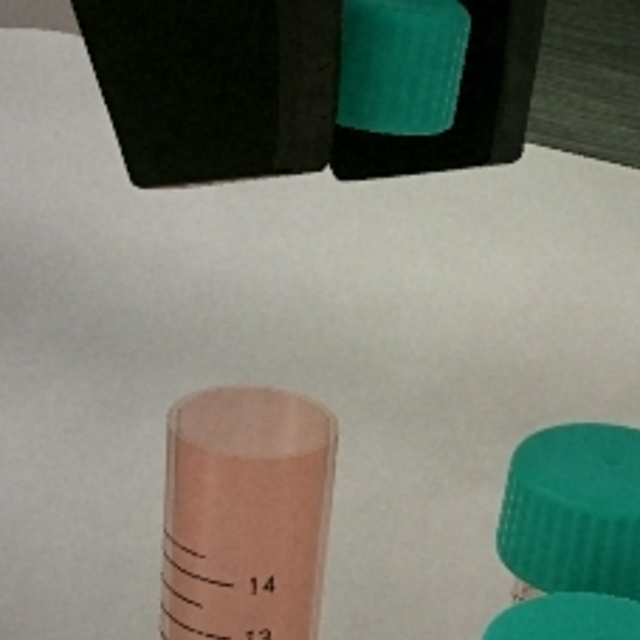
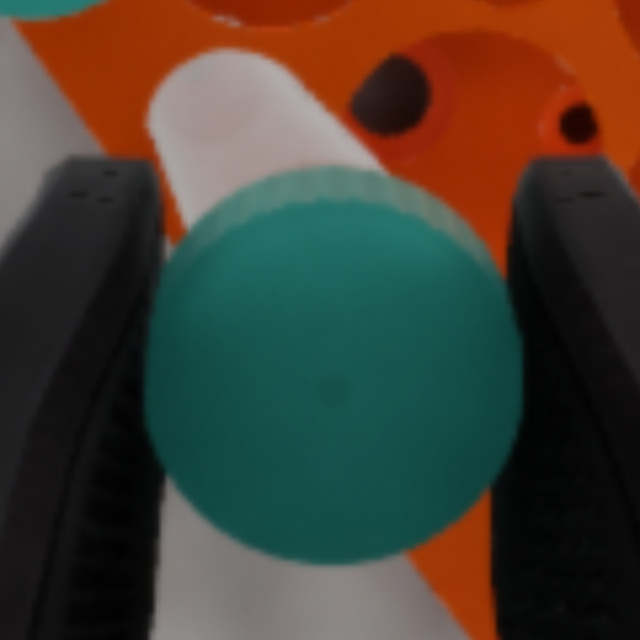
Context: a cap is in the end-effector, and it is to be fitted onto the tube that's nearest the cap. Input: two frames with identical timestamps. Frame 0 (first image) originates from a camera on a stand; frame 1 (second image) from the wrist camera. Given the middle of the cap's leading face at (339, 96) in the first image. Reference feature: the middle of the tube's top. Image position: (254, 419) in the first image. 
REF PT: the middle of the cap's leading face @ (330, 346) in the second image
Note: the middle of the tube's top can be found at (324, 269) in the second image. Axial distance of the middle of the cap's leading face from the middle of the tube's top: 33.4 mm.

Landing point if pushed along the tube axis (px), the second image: (267, 222)
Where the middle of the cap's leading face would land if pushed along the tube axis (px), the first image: (311, 423)
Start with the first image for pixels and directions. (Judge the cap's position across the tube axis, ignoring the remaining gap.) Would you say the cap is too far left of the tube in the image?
No
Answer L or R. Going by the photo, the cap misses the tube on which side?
R
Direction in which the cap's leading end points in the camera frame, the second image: [0.00, 0.04, 1.00]
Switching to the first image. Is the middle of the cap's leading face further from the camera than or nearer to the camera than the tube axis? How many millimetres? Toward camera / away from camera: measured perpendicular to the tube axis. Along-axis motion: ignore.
0.4 mm further
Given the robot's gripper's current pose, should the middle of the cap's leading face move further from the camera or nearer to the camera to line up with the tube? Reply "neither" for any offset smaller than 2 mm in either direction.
neither
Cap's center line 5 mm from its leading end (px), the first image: (351, 44)
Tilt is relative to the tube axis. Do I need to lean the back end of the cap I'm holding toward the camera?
Yes.
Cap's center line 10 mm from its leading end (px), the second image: (333, 388)
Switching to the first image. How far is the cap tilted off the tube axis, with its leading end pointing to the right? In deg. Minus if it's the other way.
-7.3
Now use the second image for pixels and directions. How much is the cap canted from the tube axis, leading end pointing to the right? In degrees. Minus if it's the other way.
6.9
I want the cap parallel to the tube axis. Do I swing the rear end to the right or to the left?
Right
